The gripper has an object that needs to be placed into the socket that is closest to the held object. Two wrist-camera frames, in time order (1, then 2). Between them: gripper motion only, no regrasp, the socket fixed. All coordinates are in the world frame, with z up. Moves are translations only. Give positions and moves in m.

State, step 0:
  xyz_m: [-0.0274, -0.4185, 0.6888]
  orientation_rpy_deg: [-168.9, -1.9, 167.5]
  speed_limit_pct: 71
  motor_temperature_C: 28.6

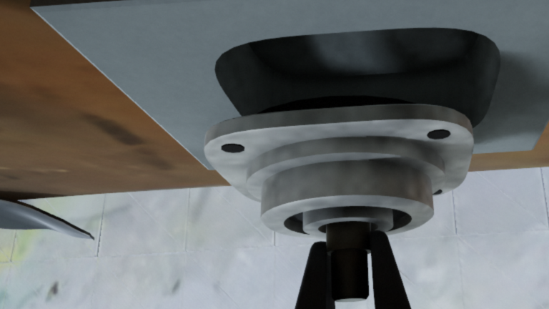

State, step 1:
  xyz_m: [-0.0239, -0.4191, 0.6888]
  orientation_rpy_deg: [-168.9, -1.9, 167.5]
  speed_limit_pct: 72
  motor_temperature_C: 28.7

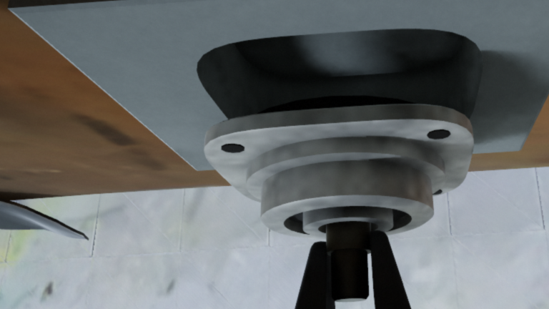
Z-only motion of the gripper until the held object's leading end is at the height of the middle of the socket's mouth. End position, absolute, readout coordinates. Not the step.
[-0.0239, -0.4191, 0.6813]

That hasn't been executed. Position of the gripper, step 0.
[-0.0274, -0.4185, 0.6888]
